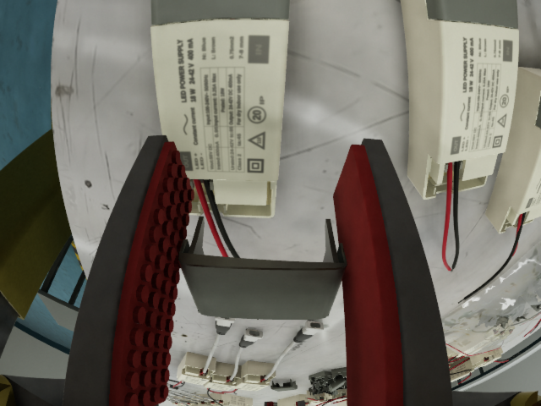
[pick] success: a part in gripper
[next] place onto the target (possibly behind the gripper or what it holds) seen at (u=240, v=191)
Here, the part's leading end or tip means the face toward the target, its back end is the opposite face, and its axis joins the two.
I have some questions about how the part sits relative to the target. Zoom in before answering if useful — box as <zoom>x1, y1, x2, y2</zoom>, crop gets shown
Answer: <zoom>130, 90, 360, 320</zoom>
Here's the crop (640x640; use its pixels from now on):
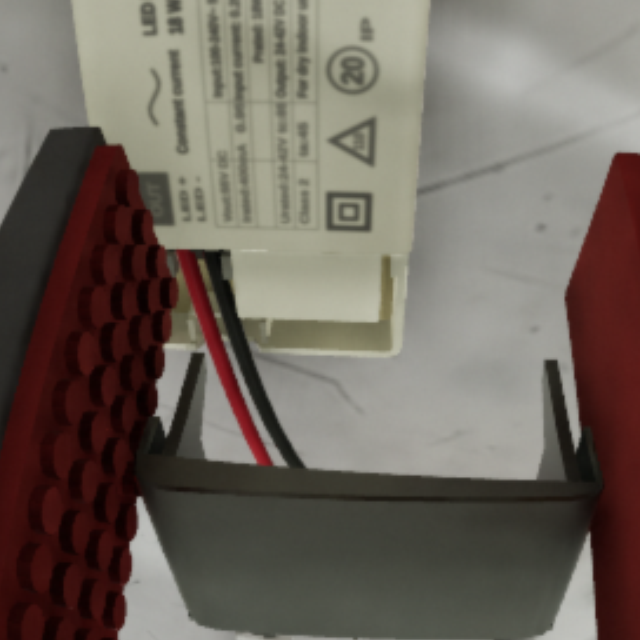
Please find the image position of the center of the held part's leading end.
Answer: (373, 434)
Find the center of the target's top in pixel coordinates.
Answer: (307, 284)
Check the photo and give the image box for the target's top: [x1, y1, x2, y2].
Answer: [228, 242, 383, 323]
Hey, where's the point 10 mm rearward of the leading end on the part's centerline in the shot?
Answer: (370, 510)
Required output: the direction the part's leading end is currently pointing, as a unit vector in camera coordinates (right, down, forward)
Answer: [0.02, -0.61, 0.79]
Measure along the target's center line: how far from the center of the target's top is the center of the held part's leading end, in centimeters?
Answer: 2.6 cm
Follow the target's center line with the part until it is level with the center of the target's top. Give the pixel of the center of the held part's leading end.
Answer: (377, 285)
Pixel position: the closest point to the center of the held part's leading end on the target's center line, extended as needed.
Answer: (285, 431)
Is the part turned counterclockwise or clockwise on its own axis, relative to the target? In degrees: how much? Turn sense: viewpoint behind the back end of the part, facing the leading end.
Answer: 1° counterclockwise
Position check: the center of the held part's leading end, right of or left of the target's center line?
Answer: Right
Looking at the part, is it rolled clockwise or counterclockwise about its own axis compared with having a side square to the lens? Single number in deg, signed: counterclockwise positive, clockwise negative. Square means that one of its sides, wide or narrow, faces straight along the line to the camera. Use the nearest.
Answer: 2
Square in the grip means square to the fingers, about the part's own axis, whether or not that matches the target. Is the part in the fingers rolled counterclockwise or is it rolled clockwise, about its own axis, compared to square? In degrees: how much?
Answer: 0°
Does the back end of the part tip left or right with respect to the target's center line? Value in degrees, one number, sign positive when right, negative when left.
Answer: -1
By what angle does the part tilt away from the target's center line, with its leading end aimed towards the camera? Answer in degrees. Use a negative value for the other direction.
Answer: -1
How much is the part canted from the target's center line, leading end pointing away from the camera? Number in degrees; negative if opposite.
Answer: 1
